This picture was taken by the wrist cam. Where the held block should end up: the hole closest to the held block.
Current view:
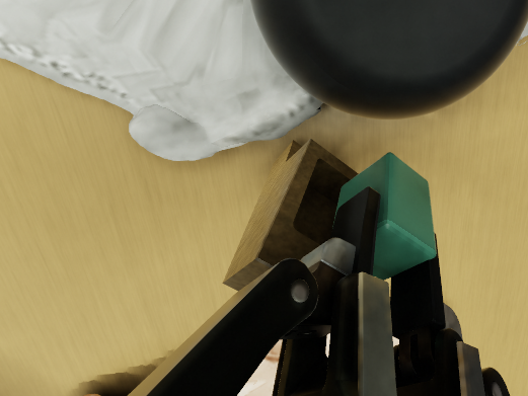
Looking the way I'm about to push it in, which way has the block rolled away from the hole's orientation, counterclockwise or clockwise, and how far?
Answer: Counterclockwise, 2.3°.
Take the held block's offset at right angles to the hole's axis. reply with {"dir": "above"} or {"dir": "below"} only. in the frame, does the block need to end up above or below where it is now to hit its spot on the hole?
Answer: {"dir": "above"}
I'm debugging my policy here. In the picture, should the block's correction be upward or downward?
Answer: Upward
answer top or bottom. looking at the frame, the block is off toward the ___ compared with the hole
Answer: bottom
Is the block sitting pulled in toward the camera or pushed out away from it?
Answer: Pushed out away from the camera, 2 mm.
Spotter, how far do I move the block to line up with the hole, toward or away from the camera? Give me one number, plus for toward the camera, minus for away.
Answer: +2 mm
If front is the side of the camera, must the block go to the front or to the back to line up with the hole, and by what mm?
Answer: To the front, 2 mm.
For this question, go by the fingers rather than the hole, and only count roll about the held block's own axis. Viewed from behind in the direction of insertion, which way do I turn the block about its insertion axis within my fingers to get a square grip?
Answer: Clockwise
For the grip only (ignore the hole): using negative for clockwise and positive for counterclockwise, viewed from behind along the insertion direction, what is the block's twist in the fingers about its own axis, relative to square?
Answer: 1.8°
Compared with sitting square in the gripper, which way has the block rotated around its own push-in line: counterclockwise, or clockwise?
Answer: It has rotated counterclockwise, by 1.8 degrees.
